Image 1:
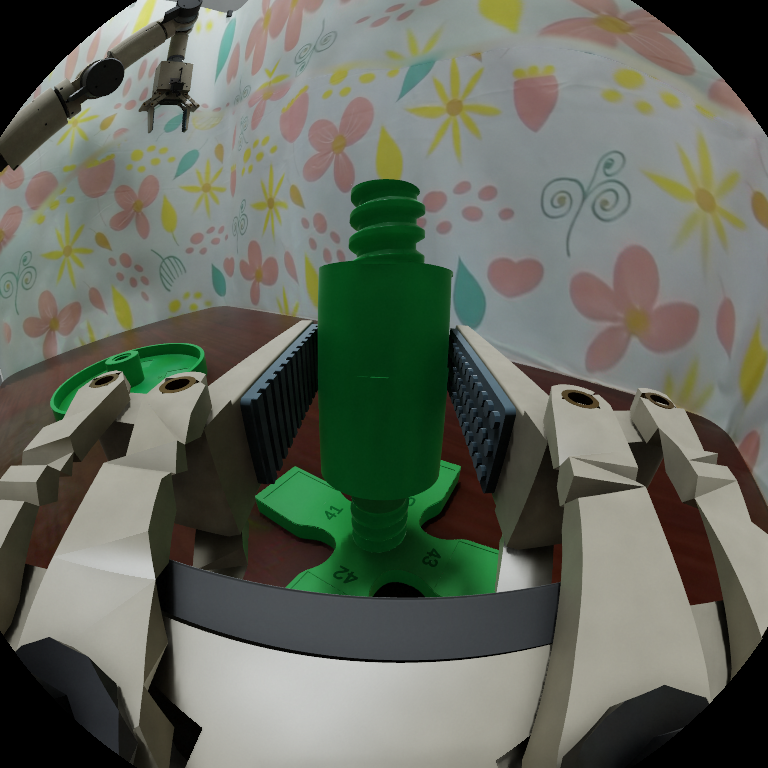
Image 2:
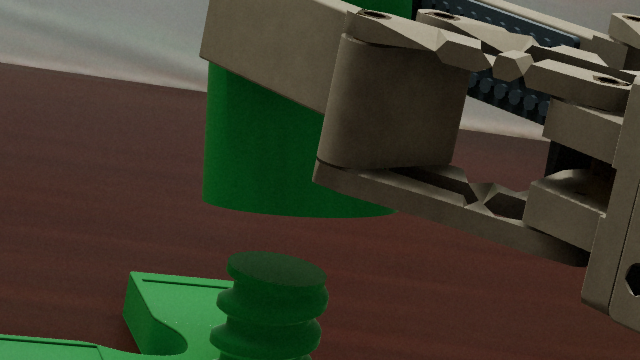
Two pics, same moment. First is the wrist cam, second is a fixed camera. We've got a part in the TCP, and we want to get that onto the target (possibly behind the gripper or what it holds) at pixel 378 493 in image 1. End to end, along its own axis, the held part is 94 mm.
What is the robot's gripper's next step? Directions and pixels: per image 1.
Tilt the part's tail end 12° toward the viewer, pivoting on its lower end. Move the part 1 mm to the left and 3 mm away from the viewer. Then push it straight on.
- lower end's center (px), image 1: [380, 467]
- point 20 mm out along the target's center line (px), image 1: [379, 453]
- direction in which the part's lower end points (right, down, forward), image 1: [-0.03, 0.97, 0.22]
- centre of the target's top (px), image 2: [277, 267]
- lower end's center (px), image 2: [300, 203]
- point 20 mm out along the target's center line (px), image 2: [294, 179]
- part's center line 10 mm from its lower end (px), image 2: [303, 156]
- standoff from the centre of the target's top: 16 mm
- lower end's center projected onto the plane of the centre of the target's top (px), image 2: [287, 271]
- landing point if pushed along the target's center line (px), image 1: [379, 497]
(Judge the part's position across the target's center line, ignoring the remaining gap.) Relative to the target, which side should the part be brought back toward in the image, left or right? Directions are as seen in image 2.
Left
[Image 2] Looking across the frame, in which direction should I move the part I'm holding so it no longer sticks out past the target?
To the left.
